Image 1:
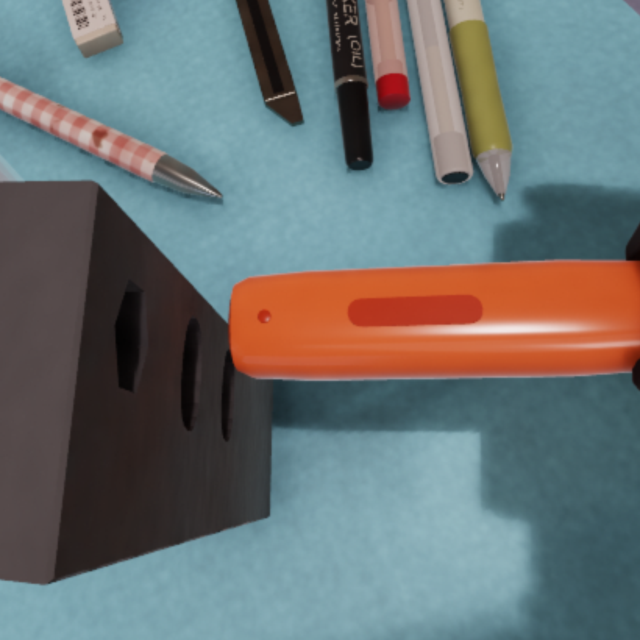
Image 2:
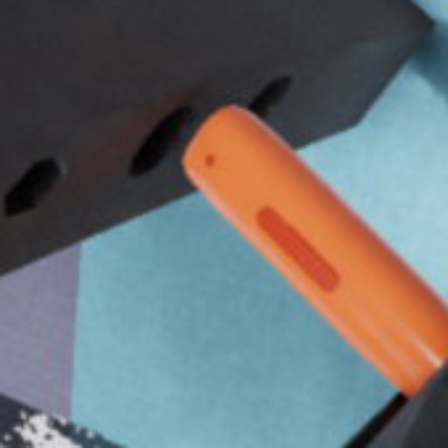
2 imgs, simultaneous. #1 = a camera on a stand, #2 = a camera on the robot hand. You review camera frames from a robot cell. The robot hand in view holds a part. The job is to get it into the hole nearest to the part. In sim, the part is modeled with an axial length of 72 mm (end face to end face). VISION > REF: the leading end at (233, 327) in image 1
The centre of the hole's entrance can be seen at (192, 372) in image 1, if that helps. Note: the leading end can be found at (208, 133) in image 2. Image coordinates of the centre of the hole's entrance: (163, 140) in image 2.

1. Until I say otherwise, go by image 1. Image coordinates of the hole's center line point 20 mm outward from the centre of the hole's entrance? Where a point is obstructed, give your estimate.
(325, 378)

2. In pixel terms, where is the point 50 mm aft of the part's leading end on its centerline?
(589, 316)

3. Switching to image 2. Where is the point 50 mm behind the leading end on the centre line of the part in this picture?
(416, 340)

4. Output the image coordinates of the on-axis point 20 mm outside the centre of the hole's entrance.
(240, 219)

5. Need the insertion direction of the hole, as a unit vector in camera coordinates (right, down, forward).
[-0.70, -0.70, 0.10]

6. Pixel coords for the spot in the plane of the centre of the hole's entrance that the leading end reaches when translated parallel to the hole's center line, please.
(184, 109)

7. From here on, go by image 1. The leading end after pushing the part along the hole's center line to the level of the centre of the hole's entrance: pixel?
(195, 326)

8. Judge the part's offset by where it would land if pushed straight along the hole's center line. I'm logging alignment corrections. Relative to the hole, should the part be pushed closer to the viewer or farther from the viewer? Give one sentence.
It should be pushed closer to the viewer.

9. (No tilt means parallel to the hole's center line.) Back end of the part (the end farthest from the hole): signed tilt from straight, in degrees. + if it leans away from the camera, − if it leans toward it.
-3°

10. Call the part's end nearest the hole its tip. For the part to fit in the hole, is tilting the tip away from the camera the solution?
No

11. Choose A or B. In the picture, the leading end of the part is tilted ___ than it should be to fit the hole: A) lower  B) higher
A

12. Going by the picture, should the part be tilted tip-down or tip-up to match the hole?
tip-up
